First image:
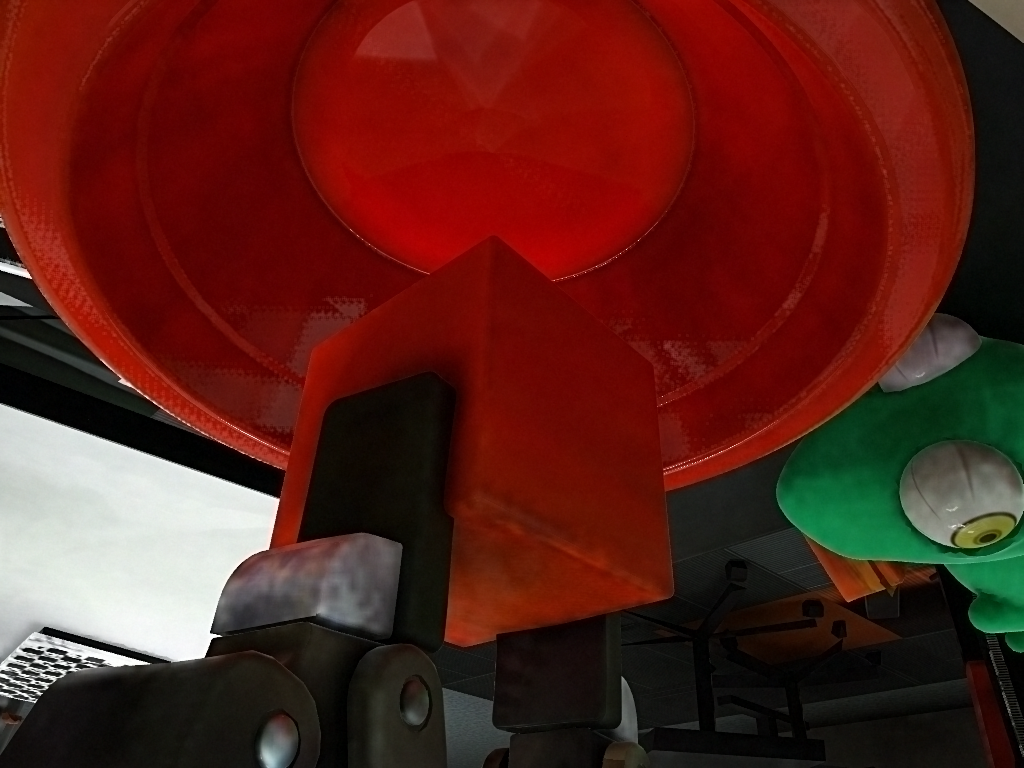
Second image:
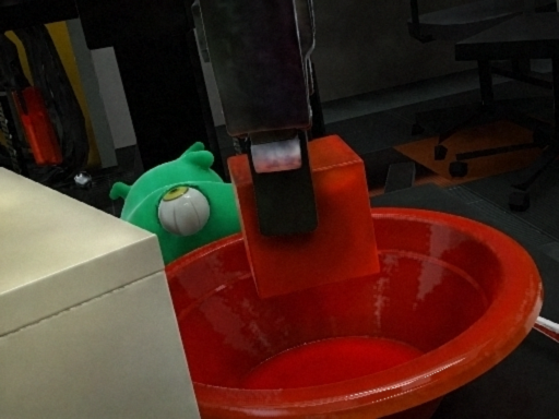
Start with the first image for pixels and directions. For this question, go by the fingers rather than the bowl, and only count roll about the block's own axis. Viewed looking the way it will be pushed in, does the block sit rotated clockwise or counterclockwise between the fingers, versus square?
counterclockwise
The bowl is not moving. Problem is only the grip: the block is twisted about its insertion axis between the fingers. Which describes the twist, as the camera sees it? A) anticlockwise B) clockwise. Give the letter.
A
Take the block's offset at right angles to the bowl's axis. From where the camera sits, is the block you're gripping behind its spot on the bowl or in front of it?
Behind
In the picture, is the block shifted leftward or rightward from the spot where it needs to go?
It's shifted rightward.
